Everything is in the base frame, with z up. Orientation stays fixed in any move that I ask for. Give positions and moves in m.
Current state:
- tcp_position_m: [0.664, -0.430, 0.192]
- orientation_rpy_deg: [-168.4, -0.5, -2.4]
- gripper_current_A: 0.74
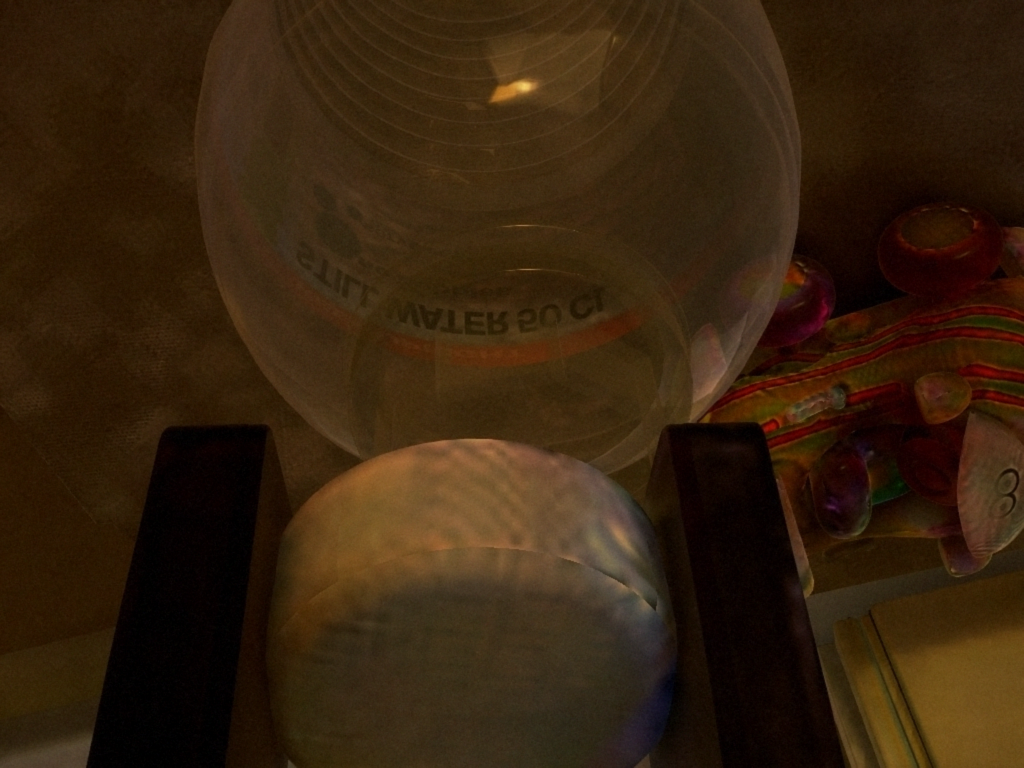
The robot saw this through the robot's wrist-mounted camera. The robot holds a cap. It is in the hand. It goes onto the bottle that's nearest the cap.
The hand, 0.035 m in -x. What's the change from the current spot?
[-0.035, 0.000, 0.000]

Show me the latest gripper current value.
0.74 A
